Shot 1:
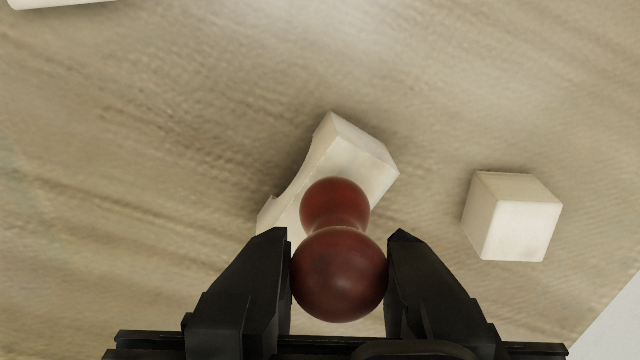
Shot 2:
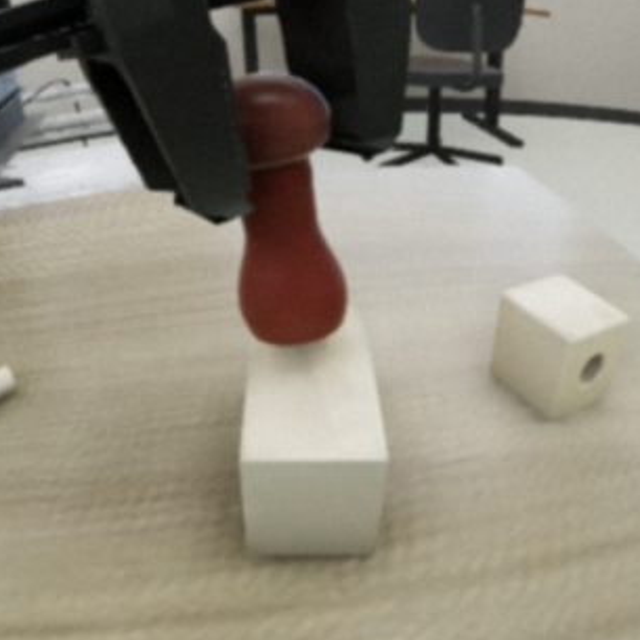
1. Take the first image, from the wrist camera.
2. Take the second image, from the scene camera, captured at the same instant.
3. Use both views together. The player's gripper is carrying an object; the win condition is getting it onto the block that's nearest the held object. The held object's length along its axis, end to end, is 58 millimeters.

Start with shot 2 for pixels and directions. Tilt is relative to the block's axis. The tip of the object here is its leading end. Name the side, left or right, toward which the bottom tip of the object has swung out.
right

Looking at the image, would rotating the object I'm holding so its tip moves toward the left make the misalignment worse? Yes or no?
No

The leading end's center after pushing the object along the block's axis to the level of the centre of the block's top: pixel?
[297, 347]

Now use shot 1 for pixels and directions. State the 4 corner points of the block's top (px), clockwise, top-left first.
[337, 135], [401, 173], [314, 283], [253, 254]

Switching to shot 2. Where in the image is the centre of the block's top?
[310, 369]

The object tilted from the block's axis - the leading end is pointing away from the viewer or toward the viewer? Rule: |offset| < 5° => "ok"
ok

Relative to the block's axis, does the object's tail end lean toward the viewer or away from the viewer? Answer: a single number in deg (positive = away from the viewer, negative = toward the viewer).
1

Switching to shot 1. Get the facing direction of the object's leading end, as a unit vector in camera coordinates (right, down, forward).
[0.00, -0.37, 0.93]

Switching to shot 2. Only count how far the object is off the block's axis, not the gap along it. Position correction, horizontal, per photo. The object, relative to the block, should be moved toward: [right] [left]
Right

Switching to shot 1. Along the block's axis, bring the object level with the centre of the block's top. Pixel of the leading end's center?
[332, 194]

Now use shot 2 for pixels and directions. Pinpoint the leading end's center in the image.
[296, 321]

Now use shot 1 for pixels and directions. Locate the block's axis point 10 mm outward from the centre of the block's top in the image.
[327, 229]

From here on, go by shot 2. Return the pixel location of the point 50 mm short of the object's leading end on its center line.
[260, 111]

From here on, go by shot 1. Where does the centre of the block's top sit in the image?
[325, 215]

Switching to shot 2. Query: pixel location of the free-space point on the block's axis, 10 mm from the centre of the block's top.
[310, 332]

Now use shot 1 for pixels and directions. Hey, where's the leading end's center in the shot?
[334, 203]

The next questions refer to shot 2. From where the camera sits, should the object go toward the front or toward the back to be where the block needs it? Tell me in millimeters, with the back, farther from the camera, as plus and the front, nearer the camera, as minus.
-9 mm

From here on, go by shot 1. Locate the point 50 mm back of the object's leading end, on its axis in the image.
[338, 280]

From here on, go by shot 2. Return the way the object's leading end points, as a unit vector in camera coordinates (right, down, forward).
[0.20, 0.77, 0.61]
